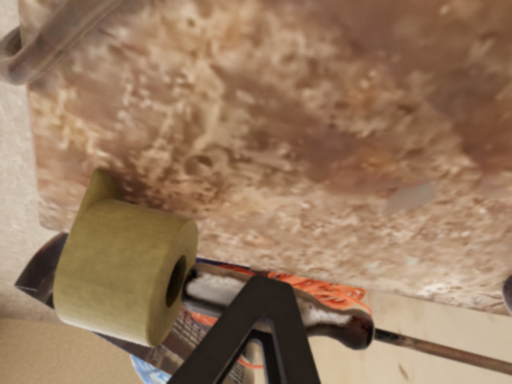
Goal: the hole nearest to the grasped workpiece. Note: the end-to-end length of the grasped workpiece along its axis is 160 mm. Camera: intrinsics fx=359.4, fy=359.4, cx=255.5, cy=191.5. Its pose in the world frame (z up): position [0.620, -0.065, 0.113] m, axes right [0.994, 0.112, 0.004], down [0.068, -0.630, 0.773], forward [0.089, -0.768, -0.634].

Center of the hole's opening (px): [176, 280]
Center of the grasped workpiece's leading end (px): [184, 283]
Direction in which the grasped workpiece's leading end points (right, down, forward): [-0.97, -0.23, 0.08]
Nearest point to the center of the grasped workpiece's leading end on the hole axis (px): [184, 282]
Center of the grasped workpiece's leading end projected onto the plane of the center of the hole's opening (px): [177, 281]
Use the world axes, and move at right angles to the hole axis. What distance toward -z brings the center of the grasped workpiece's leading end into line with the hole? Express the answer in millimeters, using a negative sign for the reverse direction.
-0.5
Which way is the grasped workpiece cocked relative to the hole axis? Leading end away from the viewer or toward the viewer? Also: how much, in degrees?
Toward, 1°
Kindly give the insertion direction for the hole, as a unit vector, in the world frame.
[-0.97, -0.05, -0.24]
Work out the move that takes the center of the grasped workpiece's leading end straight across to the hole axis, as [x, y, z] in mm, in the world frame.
[-0.2, 1.5, 0.5]
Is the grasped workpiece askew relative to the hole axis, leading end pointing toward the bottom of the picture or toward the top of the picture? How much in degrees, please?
0°
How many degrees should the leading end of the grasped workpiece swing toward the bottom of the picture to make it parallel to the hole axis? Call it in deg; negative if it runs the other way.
0
